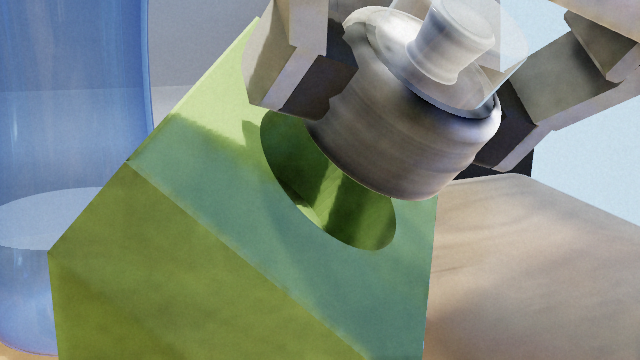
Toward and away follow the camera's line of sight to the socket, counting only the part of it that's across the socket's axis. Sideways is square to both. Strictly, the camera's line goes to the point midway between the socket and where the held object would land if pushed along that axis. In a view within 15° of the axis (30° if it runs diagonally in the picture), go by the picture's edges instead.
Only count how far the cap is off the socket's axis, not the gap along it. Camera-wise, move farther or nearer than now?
Nearer
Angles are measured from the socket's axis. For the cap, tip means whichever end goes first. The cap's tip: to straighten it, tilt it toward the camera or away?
Toward, by 8°.
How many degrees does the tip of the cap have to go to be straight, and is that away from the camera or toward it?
8°, toward the camera
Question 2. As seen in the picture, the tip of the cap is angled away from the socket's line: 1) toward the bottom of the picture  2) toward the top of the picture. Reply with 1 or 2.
1
